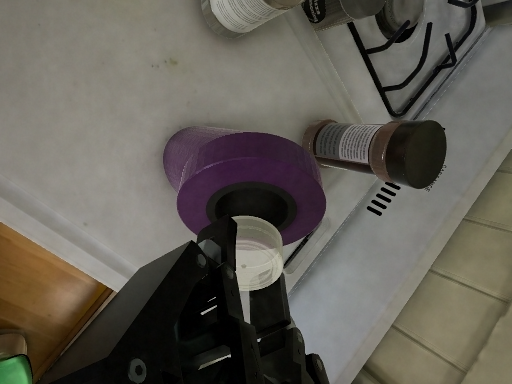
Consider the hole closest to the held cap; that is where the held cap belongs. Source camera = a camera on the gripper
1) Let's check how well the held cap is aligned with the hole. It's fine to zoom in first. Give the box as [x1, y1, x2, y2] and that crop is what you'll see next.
[170, 110, 320, 260]
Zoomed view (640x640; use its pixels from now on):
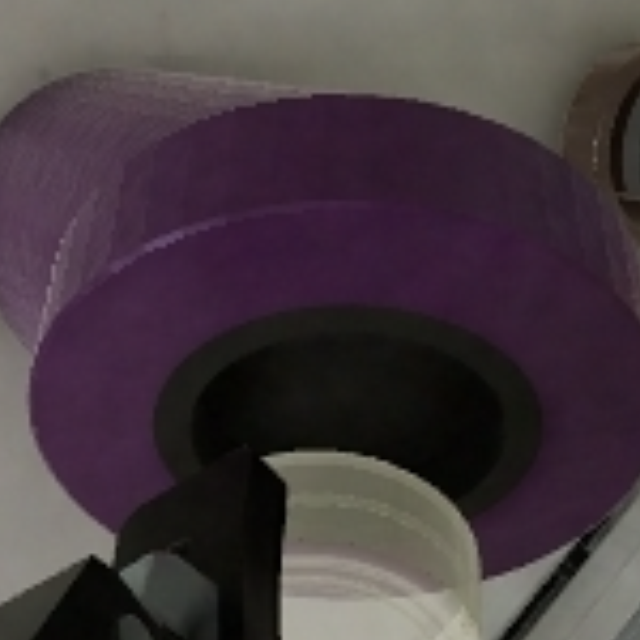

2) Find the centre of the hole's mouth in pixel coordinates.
[348, 438]

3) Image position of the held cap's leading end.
[323, 569]

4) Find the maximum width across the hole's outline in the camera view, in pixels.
316

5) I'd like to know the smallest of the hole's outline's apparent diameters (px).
194

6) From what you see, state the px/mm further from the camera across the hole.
4.1

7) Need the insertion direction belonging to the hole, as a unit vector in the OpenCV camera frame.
[0.00, -0.75, 0.66]

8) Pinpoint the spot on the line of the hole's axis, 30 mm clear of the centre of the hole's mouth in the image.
[347, 612]

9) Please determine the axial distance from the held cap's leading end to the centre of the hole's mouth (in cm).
2.3

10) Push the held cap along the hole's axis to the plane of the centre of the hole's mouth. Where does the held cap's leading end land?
[325, 441]

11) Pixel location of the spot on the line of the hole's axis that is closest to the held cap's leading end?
[347, 566]

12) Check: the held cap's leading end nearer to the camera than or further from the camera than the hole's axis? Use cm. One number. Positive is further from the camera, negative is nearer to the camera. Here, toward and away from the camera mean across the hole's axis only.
0.1

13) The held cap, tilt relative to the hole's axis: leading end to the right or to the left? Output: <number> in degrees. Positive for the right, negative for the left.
2

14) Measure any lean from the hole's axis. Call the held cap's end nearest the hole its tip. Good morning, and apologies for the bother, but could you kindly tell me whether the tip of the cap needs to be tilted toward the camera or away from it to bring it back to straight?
Toward

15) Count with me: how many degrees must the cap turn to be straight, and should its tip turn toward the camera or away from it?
12 degrees, toward the camera.
